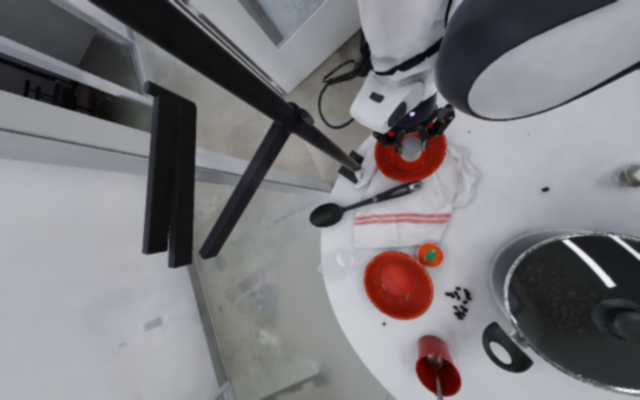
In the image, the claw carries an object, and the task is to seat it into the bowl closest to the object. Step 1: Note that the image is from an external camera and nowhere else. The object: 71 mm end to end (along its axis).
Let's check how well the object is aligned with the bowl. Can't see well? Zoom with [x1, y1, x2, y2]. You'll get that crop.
[330, 110, 480, 260]
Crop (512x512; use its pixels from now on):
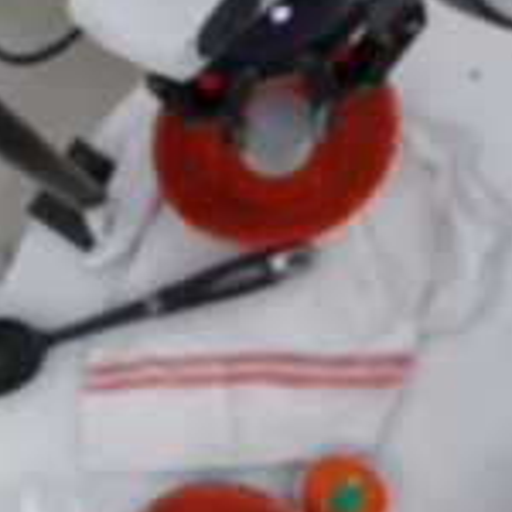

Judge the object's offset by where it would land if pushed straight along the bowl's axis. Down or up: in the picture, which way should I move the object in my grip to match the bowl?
up

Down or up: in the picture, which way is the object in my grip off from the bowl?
down

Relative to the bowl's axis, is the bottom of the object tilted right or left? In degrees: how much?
0°
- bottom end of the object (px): (275, 144)
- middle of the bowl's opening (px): (266, 135)
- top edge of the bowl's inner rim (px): (264, 32)
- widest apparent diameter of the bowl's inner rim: 236 px
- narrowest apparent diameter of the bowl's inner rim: 202 px
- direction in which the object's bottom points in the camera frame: [0.42, 0.05, 0.91]
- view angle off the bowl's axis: 15°
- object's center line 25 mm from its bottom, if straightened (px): (276, 134)
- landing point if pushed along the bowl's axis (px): (275, 155)
